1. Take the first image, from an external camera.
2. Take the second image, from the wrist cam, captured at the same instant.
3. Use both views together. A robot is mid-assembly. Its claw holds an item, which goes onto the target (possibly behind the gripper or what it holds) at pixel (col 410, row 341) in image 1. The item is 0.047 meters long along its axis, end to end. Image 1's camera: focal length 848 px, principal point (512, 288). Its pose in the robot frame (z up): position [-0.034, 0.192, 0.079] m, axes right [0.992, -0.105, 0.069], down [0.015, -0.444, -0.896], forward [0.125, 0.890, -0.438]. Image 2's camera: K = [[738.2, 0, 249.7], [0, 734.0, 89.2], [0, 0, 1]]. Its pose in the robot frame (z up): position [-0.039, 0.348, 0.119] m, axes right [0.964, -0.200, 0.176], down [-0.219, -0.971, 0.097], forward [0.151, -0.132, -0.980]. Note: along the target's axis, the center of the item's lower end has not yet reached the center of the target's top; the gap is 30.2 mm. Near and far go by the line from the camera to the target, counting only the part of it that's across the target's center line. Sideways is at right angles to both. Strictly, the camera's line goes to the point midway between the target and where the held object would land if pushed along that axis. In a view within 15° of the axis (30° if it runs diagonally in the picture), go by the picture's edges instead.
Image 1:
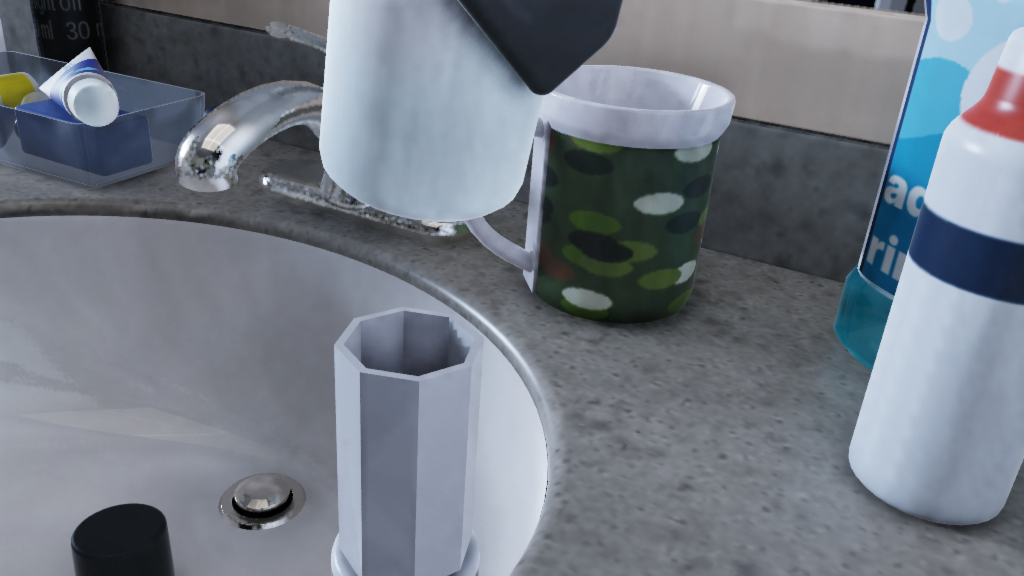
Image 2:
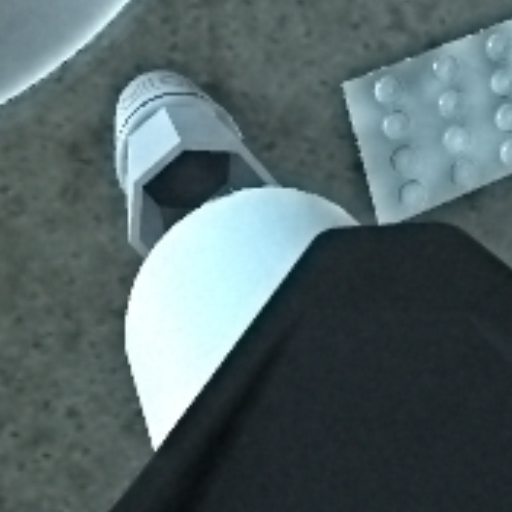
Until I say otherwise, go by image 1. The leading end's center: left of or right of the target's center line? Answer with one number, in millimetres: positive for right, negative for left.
1
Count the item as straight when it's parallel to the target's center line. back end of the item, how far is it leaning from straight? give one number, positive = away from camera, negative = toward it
-10°
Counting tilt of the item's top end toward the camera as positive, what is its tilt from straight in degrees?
10°
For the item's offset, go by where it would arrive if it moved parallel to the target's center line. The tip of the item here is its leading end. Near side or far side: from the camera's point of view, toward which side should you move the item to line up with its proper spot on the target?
Far side
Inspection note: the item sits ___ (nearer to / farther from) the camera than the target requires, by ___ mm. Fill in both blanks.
Nearer to, 2 mm
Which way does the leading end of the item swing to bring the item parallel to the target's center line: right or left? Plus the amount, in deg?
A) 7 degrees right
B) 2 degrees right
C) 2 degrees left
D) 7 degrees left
A
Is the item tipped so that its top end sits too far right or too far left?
right
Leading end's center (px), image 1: (421, 172)
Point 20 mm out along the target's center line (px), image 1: (412, 229)
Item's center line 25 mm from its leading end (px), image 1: (447, 6)
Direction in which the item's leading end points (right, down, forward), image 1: [-0.20, 0.79, 0.58]
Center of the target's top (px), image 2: (206, 214)
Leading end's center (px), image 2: (251, 301)
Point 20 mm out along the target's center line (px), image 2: (225, 255)
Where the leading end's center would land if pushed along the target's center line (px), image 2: (217, 228)
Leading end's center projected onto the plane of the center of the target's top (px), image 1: (417, 348)
